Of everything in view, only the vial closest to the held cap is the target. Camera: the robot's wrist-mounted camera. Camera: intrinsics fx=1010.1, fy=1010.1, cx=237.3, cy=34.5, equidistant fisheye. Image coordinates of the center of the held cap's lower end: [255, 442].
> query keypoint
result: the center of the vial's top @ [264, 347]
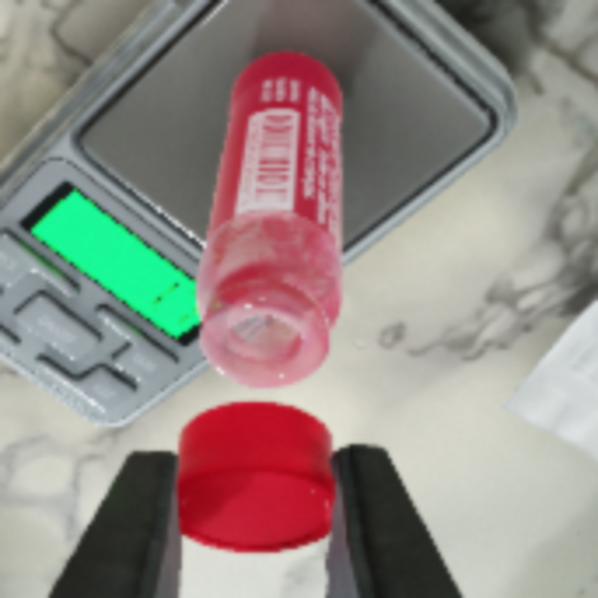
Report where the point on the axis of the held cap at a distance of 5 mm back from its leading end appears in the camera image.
[255, 482]
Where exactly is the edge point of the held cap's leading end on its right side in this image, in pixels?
[332, 444]
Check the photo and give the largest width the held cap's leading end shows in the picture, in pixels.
154
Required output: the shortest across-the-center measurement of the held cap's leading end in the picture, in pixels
81
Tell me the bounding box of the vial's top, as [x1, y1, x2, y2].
[199, 298, 328, 391]
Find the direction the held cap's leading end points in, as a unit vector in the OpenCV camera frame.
[0.02, -0.56, 0.83]
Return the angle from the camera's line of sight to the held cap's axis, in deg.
57
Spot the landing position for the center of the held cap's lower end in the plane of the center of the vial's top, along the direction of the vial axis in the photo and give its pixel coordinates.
[267, 327]
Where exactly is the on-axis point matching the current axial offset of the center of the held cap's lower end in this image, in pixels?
[252, 461]
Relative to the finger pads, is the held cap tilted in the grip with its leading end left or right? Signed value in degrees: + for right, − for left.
0
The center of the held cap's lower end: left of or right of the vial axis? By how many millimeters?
0.1 mm right
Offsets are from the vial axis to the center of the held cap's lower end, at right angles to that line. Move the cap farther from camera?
Yes
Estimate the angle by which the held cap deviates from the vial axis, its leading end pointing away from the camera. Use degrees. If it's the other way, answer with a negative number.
-8
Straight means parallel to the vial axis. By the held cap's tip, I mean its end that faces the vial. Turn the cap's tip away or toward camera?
away
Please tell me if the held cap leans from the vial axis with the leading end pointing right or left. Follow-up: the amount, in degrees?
4° left
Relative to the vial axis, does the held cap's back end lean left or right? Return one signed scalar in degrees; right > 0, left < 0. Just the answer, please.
4
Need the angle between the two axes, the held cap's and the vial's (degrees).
9
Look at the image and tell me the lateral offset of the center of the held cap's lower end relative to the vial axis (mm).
3.2
